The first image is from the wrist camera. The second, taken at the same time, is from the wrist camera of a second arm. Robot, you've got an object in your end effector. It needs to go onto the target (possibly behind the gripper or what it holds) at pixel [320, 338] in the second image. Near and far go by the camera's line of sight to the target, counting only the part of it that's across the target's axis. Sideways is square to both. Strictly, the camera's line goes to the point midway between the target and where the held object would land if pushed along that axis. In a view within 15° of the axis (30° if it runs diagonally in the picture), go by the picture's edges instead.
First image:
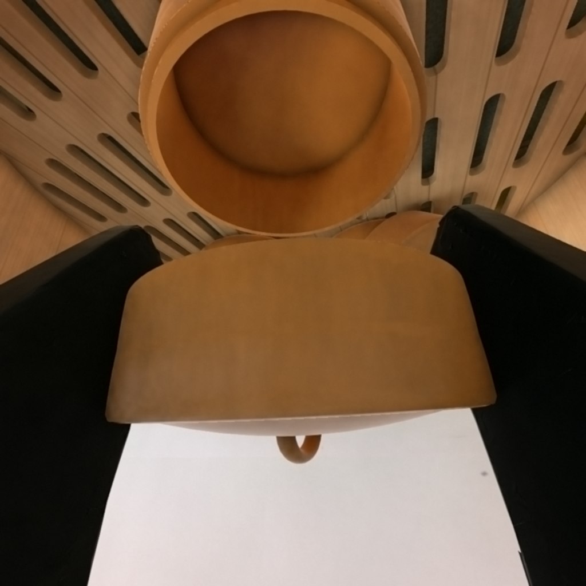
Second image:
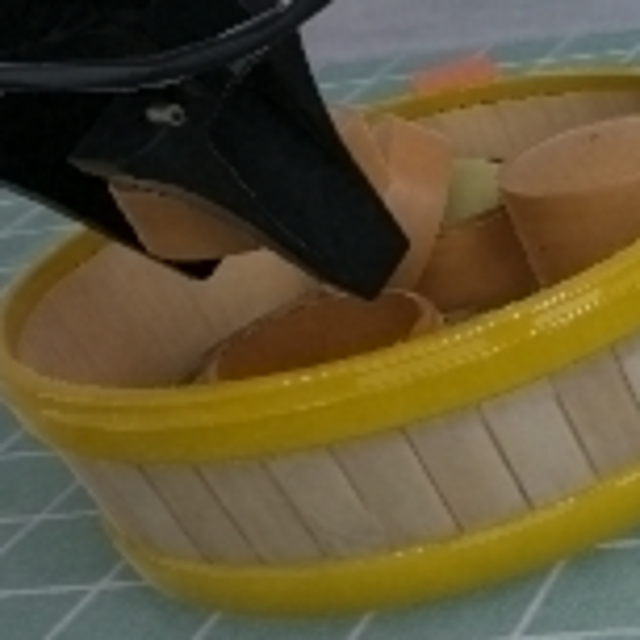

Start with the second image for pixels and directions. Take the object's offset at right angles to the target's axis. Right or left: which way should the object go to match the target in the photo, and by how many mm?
Left, 6 mm
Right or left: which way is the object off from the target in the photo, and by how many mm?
Right, 6 mm
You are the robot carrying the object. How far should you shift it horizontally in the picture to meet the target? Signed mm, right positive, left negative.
-6 mm
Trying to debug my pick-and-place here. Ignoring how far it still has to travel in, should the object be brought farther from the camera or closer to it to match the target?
Closer
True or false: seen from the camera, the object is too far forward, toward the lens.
False
